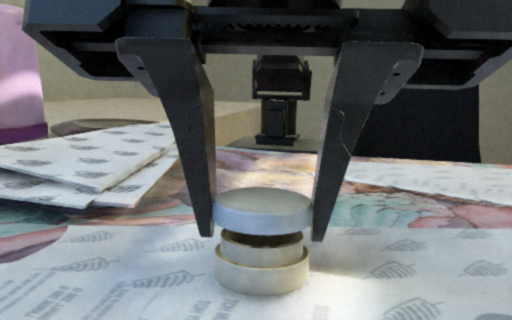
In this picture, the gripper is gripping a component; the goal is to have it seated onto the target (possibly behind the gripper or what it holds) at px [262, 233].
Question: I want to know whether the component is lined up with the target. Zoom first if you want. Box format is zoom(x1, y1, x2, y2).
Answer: zoom(180, 170, 330, 320)
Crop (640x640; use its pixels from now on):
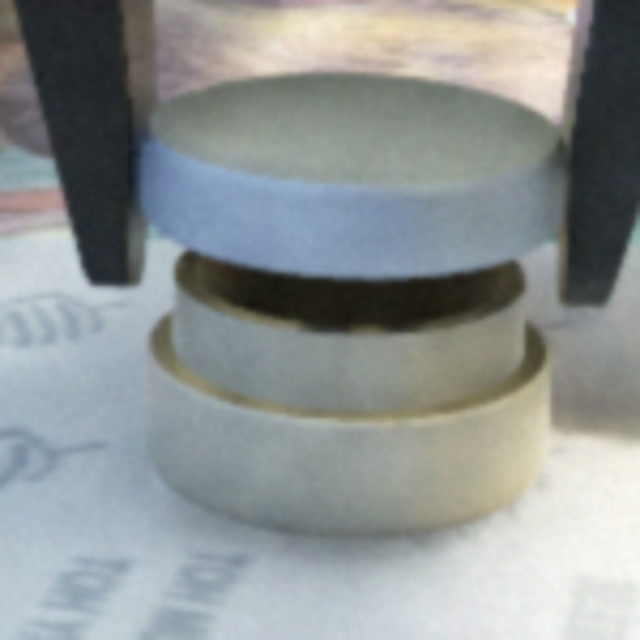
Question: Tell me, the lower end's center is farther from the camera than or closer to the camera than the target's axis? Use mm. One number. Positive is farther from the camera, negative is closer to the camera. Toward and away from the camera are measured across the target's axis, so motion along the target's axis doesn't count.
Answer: -3
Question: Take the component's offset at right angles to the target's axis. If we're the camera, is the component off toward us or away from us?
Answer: toward us
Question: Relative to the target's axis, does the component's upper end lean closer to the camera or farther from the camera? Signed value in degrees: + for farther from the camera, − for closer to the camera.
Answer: -1
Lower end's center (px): (351, 207)
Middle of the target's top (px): (349, 270)
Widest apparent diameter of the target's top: 353 px
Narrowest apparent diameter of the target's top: 117 px
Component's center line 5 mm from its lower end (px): (352, 156)
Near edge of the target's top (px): (348, 335)
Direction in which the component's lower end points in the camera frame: [-0.03, 0.98, 0.18]
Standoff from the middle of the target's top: 7 mm
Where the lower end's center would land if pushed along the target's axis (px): (349, 280)
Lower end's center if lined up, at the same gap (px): (351, 198)
